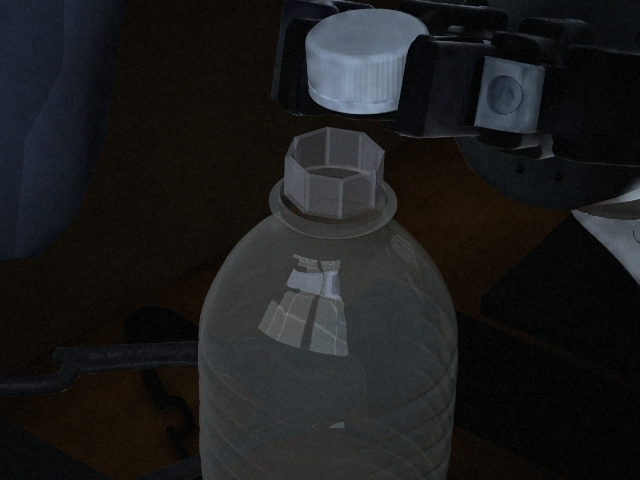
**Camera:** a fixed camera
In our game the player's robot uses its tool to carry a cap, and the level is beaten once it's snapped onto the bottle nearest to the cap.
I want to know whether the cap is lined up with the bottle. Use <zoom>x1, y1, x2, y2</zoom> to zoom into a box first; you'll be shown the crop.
<zoom>230, 0, 510, 280</zoom>
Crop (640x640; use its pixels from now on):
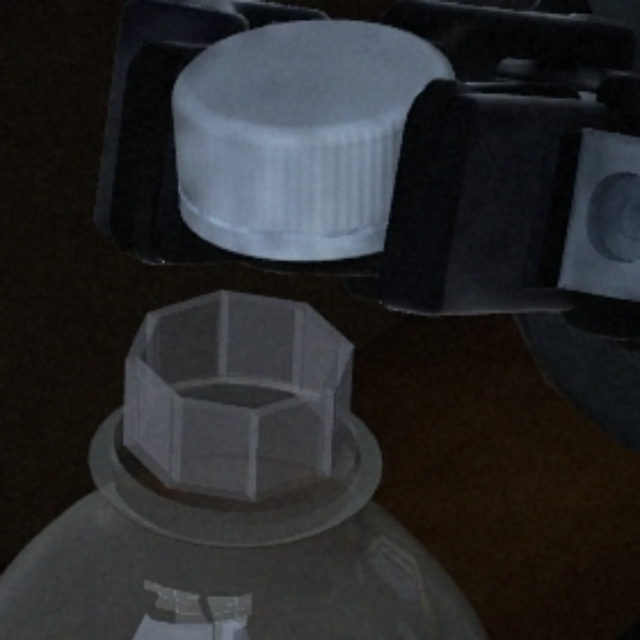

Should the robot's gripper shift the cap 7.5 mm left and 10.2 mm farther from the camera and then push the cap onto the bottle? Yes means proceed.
No. That move goes the wrong way. Tilt the cap's back end 6 deg right and 6 deg closer to the camera, pivoting on its bottom. Move the cap 7.5 mm left and 10.2 mm closer to the camera. Then guide it straight on.
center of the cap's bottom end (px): (320, 198)
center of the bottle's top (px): (239, 351)
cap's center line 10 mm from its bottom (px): (314, 109)
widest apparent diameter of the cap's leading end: 282 px
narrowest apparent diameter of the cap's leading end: 123 px
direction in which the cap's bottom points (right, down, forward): [0.07, 0.86, 0.50]
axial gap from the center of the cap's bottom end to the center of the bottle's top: 12.3 mm
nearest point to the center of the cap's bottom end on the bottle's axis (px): (243, 248)
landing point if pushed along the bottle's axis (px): (315, 300)
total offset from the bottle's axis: 12.6 mm
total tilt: 8 deg
